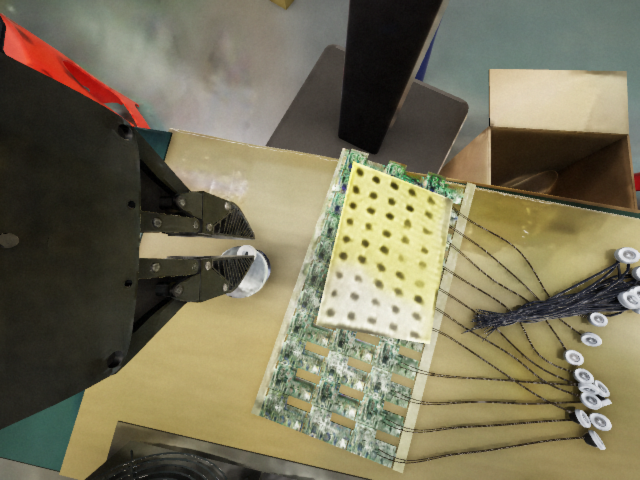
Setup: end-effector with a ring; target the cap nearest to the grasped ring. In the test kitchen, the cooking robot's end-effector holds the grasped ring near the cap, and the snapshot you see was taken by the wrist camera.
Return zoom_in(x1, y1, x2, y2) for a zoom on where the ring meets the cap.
zoom_in(160, 190, 310, 340)
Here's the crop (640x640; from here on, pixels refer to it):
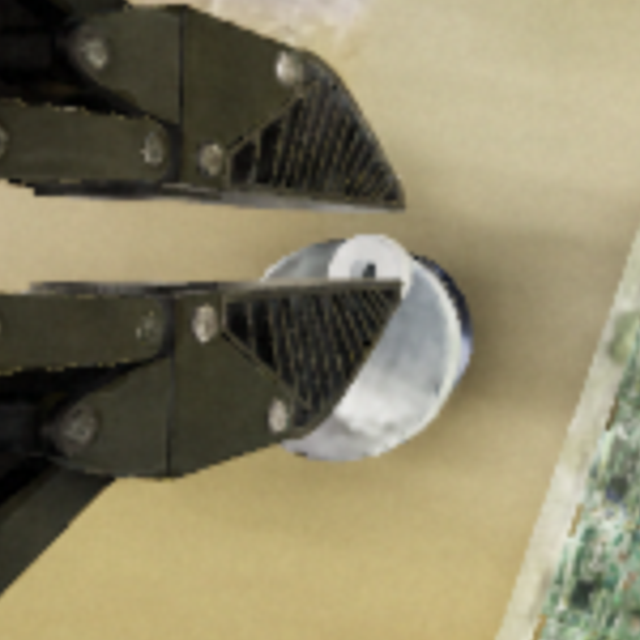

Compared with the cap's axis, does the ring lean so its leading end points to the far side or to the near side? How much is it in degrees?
Hard to tell from this view: probably between 24° to the near side and 11° to the far side. I'd look again from closer, or from another side.

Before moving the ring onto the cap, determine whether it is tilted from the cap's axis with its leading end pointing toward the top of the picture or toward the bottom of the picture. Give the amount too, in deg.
Can't tell exactly from this view: somewhere between 26° up and 10° down. A closer look or another angle would help.

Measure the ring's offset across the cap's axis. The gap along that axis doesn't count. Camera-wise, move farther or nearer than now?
Farther

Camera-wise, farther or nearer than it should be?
Nearer

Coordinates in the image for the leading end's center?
x=375, y=275

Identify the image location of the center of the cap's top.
x=338, y=348

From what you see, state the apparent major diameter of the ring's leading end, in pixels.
79

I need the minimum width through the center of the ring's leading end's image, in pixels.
70

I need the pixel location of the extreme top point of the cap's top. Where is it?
x=358, y=238

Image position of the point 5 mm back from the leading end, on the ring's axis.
x=362, y=272

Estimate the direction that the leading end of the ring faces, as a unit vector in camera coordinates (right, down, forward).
[0.19, 0.17, 0.97]

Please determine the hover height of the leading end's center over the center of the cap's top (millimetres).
5.9

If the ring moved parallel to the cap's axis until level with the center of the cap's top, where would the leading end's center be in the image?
x=384, y=277

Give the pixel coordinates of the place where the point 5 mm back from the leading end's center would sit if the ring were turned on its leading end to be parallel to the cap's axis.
x=366, y=273
